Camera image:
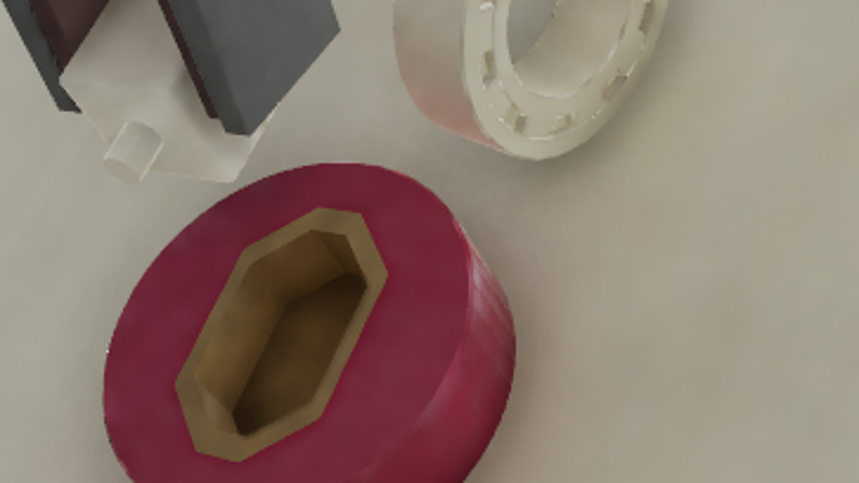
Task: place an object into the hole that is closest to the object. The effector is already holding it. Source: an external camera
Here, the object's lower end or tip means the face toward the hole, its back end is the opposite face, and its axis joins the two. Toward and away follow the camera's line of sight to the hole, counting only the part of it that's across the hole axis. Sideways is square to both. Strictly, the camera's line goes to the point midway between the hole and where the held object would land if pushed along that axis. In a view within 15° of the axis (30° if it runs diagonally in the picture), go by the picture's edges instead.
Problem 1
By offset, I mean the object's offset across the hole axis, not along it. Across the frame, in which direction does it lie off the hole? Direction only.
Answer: right

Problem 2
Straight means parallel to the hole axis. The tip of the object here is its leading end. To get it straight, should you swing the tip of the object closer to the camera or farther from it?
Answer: farther

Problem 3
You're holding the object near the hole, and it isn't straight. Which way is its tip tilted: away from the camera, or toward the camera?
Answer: toward

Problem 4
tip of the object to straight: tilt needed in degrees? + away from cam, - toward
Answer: +2°

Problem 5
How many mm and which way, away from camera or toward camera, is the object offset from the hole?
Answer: 9.6 mm away from the camera.

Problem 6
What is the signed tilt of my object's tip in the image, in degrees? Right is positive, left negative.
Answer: -2°
